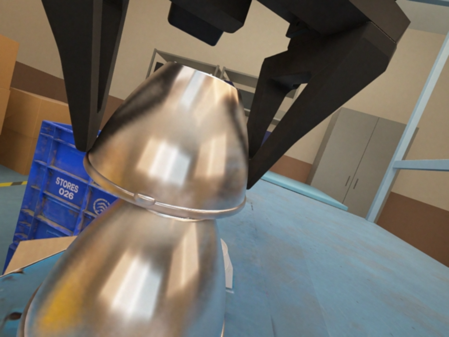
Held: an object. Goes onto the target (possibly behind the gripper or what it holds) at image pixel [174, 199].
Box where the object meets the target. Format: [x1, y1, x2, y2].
[0, 40, 270, 310]
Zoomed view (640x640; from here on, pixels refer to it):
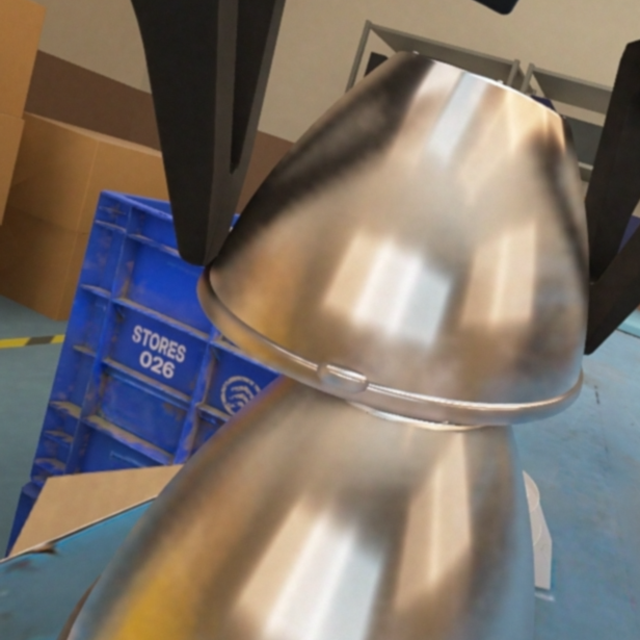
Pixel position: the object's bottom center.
(412,321)
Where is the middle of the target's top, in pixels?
(413,379)
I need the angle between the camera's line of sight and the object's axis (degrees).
70
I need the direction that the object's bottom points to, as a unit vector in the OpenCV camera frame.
[-0.35, 0.91, 0.23]
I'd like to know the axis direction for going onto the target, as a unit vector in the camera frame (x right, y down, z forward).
[-0.33, 0.94, 0.11]
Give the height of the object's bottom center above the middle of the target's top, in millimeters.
4.6
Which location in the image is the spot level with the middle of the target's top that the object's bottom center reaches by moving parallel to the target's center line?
(405,343)
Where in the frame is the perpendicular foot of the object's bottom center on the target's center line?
(421,352)
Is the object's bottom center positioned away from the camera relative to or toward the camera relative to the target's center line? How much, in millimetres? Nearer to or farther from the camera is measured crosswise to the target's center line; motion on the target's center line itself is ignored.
19.9 mm away
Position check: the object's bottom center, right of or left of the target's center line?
Left
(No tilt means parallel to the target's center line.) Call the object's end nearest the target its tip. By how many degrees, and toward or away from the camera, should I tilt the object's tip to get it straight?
7 degrees, toward the camera.
